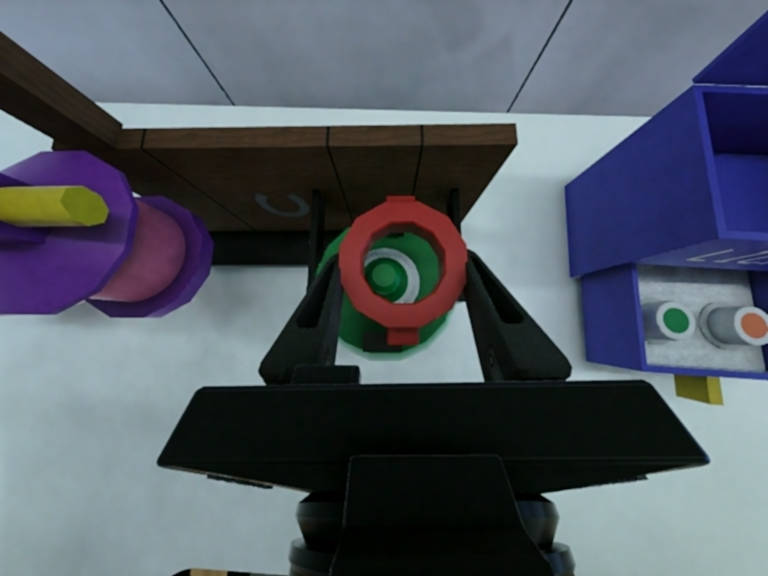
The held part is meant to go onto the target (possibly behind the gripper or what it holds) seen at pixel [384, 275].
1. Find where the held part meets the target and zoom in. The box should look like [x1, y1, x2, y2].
[250, 180, 500, 430]
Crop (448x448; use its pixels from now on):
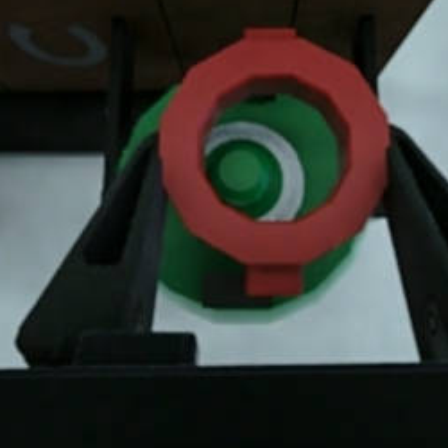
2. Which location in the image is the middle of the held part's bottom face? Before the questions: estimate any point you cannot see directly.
(271, 158)
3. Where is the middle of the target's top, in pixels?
(240, 170)
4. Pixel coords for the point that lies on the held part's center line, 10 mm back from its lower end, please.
(273, 150)
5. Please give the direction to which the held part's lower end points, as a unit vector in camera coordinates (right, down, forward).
[0.02, 0.14, 0.99]
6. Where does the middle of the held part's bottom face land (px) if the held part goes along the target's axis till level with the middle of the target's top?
(268, 168)
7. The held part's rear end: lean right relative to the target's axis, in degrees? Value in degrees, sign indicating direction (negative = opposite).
0
